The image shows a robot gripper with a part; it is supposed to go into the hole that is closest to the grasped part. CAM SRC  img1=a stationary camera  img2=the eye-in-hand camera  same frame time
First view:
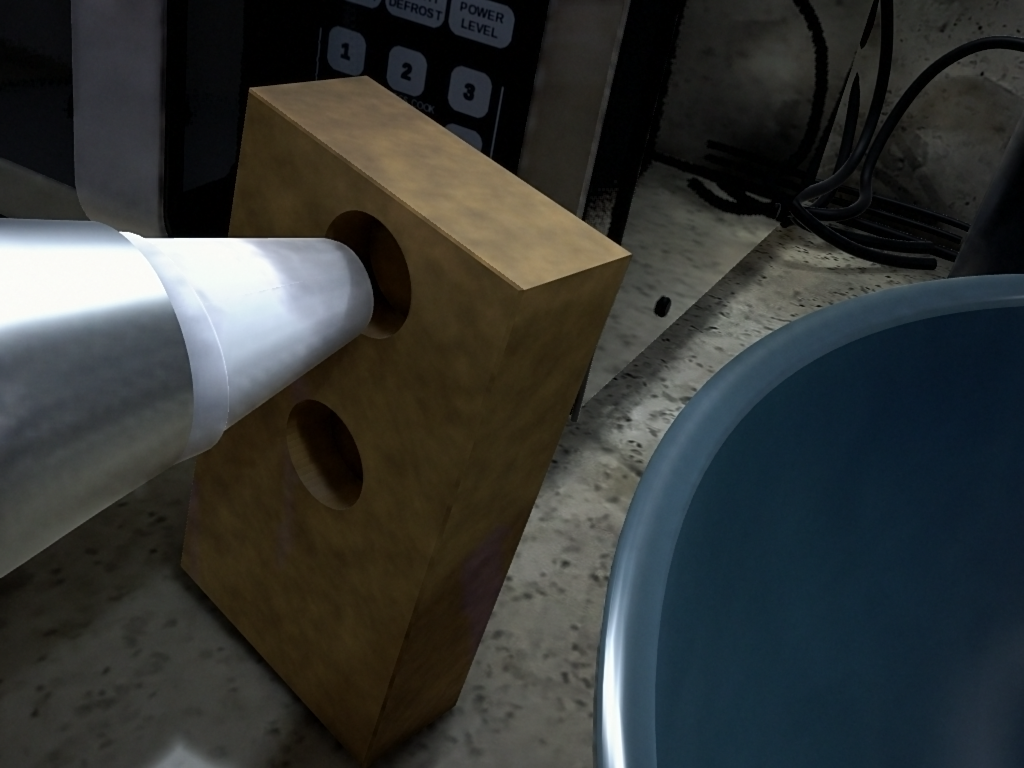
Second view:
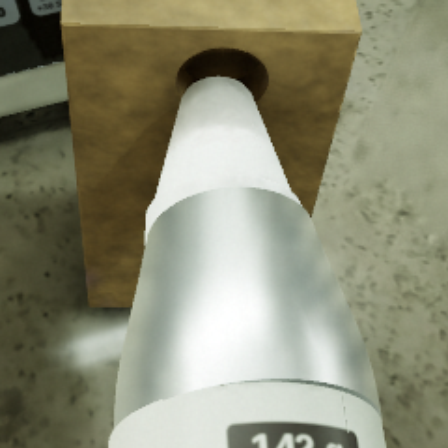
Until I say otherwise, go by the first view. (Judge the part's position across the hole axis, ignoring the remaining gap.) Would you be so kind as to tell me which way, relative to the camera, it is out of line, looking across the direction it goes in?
Away from the camera

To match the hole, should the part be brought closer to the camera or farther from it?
Closer

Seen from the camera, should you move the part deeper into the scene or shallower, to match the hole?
Shallower

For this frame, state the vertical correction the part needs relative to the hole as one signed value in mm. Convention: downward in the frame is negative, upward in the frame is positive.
+1.1 mm

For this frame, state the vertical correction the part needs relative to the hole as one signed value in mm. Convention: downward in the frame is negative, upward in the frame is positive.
+1.1 mm
